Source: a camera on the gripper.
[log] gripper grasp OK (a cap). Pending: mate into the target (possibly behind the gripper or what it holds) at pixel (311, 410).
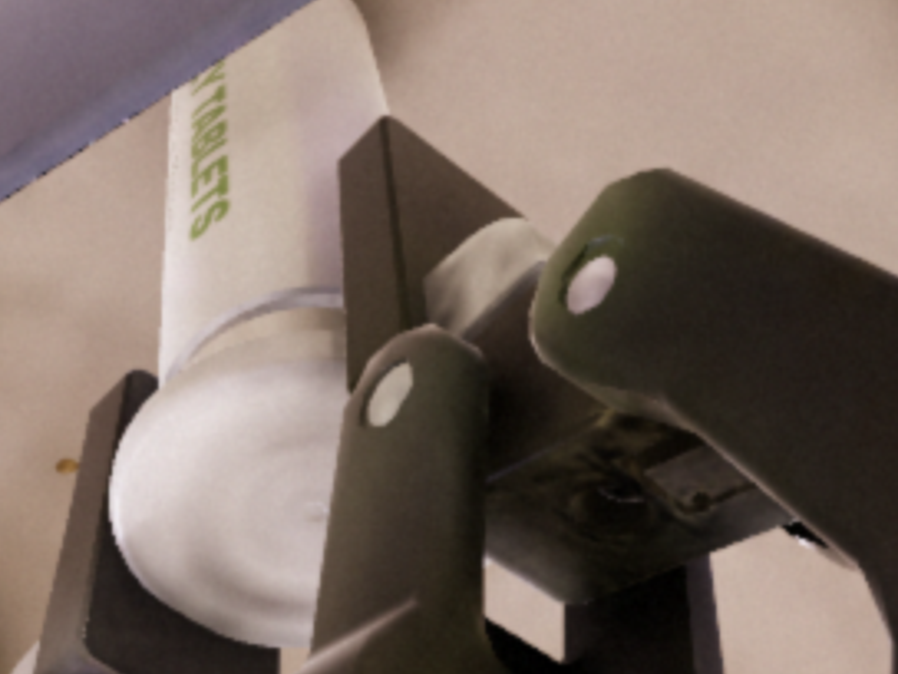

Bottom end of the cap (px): (314, 425)
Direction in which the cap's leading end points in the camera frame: [-0.09, -0.45, 0.89]
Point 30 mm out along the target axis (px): (337, 659)
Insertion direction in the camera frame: [-0.16, -0.43, 0.89]
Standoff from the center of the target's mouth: 6.4 mm
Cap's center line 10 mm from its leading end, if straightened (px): (322, 502)
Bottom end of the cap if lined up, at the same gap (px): (315, 454)
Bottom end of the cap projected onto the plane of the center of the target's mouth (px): (309, 382)
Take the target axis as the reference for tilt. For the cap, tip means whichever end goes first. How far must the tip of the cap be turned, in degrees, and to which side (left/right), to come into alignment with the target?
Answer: 4 degrees, left
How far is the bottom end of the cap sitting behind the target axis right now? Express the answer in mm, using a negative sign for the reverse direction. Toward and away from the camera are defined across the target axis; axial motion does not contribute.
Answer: -3.5
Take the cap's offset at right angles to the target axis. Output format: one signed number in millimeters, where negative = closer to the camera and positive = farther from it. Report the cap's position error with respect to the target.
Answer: -3.5
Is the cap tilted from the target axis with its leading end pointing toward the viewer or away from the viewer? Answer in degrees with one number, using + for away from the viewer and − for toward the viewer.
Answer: -1
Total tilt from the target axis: 4°
